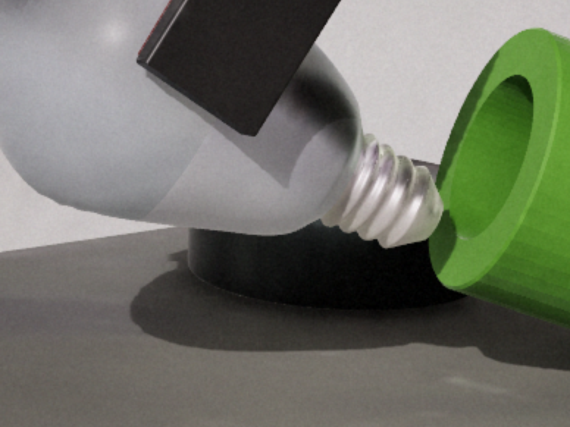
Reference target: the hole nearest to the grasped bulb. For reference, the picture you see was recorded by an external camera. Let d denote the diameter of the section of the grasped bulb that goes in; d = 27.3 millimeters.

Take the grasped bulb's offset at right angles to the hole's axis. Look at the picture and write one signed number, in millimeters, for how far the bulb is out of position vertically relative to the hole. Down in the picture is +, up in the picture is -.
+14.5 mm
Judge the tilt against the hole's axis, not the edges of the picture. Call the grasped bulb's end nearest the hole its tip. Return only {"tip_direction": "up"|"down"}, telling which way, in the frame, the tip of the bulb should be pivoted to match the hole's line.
{"tip_direction": "up"}
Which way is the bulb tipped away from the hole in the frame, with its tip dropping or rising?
dropping
